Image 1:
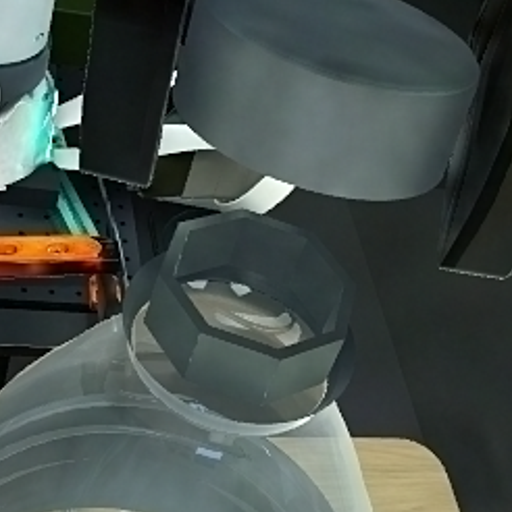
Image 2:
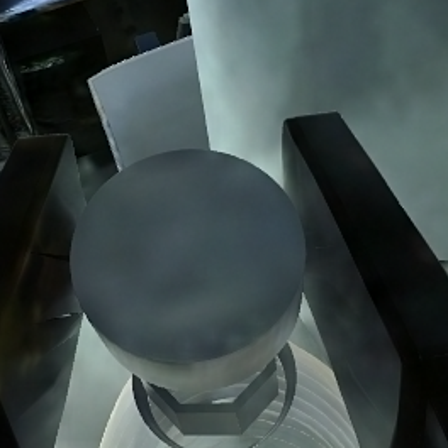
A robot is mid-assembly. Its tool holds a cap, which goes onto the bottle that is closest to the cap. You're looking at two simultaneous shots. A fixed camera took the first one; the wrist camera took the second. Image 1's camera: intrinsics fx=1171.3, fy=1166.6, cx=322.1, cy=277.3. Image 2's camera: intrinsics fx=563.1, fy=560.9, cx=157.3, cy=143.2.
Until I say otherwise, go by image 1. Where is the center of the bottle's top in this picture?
(261, 279)
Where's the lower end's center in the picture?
(310, 127)
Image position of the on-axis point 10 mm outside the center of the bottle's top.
(287, 213)
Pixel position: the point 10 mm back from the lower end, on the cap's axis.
(340, 34)
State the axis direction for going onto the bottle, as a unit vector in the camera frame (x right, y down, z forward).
[-0.30, 0.68, 0.66]
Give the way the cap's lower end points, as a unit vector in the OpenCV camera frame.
[-0.29, 0.81, 0.51]
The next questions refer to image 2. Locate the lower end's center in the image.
(193, 280)
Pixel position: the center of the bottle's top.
(205, 345)
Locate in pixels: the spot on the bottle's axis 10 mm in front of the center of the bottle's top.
(197, 309)
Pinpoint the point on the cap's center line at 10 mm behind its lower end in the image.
(185, 245)
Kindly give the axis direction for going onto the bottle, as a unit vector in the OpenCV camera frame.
[0.18, 0.75, 0.64]
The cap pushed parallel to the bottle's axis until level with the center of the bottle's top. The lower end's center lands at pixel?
(211, 356)
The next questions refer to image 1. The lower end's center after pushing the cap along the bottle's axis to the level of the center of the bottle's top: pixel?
(256, 265)
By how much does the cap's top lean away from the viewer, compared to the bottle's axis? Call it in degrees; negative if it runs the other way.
+11.4
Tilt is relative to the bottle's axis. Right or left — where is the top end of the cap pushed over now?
It is pushed over to the left.
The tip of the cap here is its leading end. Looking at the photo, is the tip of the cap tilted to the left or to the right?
To the right.
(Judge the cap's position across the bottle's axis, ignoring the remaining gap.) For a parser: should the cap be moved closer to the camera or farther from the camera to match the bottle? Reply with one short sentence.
It should be moved closer to the camera.
